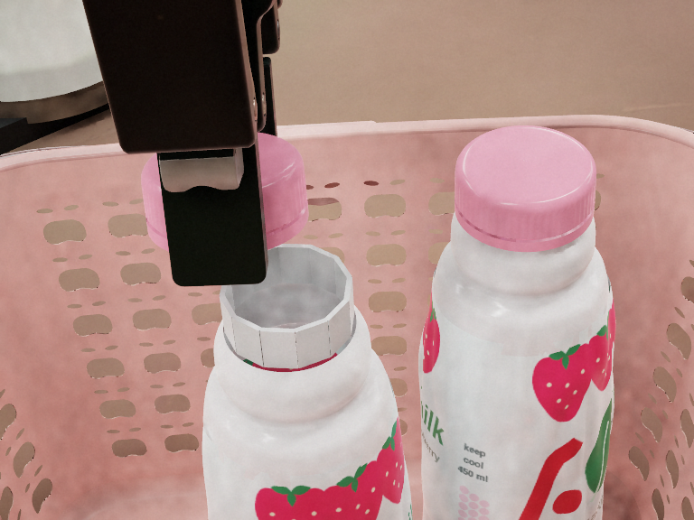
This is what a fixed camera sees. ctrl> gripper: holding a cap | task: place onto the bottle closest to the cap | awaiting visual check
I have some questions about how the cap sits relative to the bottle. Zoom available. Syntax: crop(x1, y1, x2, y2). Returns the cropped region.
crop(10, 40, 380, 410)
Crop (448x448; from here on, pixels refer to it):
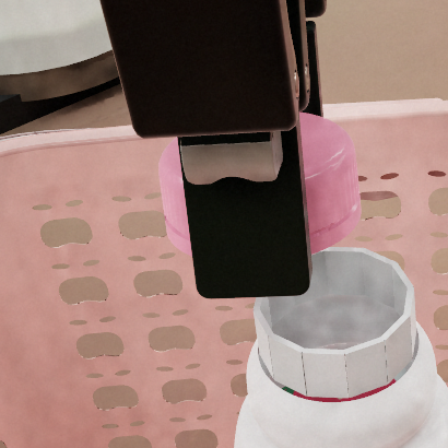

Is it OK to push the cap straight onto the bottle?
Not yet. Swing the cap's back end 11.6 deg closer to the camera, pivoting on its bottom. Shift the cap 12.4 mm right and 3.9 mm closer to the camera. Then guide it straight on.

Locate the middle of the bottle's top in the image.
(333, 297)

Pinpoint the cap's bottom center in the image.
(264, 217)

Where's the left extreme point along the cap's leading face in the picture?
(166, 228)

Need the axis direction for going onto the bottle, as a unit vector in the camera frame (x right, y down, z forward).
[0.05, 0.76, 0.65]

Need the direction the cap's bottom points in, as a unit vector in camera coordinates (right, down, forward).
[0.06, 0.87, 0.48]

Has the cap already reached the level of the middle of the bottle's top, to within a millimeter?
No

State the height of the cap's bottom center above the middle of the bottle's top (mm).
20.7 mm

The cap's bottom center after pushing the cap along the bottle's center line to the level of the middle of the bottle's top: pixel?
(274, 293)
